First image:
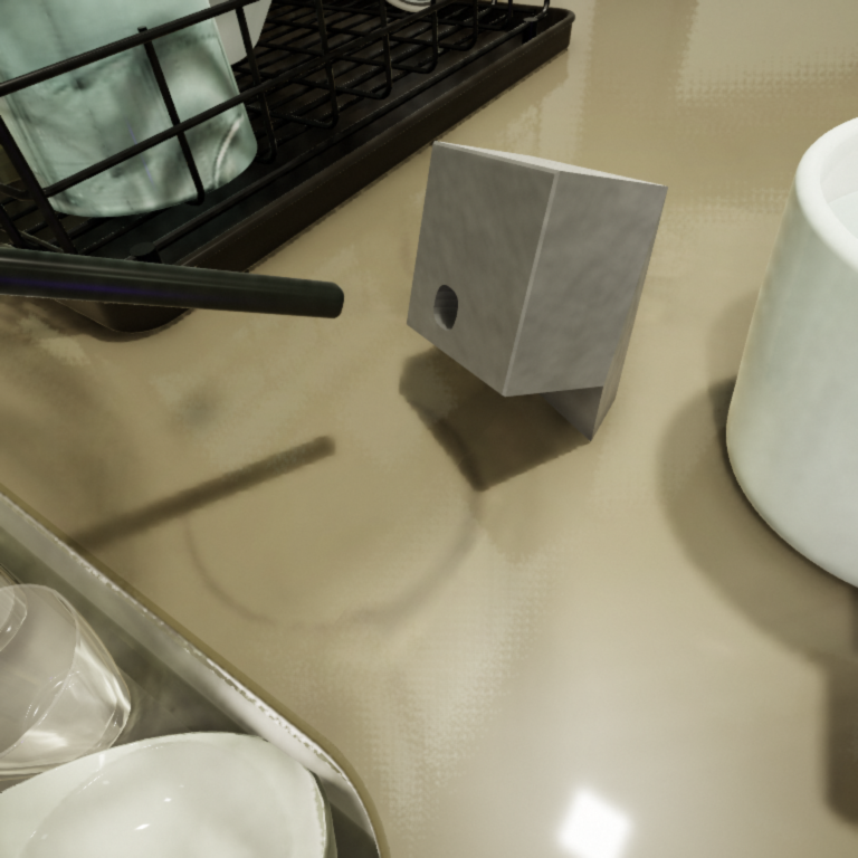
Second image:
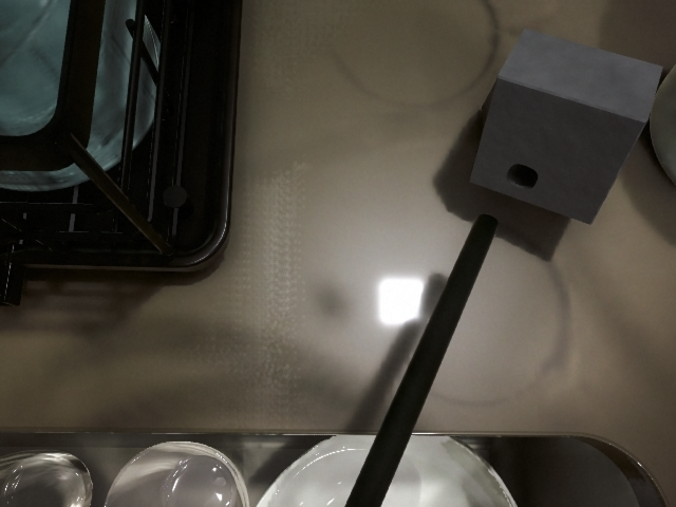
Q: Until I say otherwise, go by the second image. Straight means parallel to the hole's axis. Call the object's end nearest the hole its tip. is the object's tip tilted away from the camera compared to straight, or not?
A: yes
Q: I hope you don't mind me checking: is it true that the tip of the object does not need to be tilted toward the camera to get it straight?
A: No
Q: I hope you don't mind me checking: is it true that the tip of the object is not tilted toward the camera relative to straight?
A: Yes
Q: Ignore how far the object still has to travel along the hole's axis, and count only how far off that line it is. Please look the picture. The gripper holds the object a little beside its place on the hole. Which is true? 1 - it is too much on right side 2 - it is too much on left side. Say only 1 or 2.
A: 2
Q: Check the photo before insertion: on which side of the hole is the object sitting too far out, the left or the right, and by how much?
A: The left, 4.2 mm
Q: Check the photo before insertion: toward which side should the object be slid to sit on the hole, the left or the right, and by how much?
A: The right, 4.2 mm
